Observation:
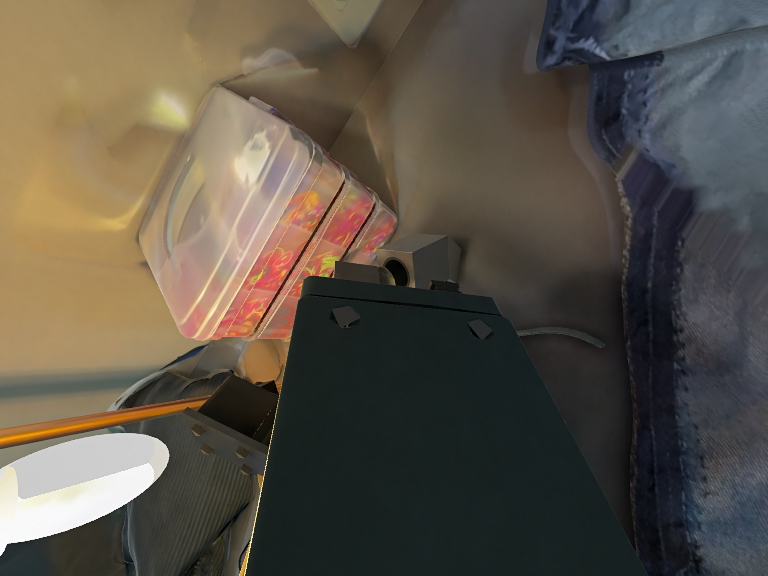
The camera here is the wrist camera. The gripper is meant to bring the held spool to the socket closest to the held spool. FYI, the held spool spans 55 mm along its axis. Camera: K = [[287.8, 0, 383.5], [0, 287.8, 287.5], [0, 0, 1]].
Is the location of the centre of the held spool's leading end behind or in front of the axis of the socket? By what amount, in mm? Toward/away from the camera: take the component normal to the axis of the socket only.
in front, 5.3 mm

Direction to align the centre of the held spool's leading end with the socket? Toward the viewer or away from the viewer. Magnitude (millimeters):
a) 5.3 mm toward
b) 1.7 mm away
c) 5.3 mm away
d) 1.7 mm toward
c
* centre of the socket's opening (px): (395, 275)
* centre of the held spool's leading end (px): (383, 281)
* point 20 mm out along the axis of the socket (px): (376, 285)
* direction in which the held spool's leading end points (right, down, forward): [0.66, -0.38, 0.64]
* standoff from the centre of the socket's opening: 17.1 mm
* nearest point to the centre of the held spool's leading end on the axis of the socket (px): (379, 284)
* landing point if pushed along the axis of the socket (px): (400, 272)
